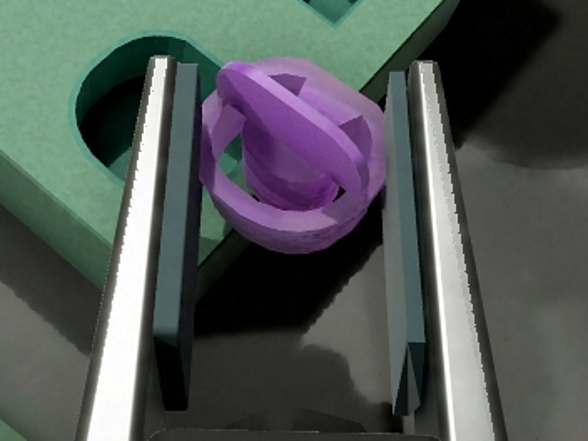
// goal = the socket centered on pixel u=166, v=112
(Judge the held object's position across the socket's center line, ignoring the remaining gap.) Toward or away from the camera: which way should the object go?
Away from the camera
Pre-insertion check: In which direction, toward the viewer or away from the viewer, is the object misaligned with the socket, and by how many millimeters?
Toward the viewer, 11 mm
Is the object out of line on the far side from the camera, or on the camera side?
On the camera side, 11 mm.
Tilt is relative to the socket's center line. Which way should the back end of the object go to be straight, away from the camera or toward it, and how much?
Toward the camera, 2.0 degrees.
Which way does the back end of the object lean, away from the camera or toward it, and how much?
Away from the camera, 2.0 degrees.
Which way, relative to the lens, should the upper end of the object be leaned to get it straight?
Toward the lens
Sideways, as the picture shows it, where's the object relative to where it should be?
Too far right
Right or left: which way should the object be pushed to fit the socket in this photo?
It should be pushed to the left.
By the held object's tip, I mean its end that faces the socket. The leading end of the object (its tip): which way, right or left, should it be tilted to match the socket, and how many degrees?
Left, 9.2°
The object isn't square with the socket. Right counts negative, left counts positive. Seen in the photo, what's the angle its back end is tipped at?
9.2°
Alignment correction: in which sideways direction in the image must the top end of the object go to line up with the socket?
Right
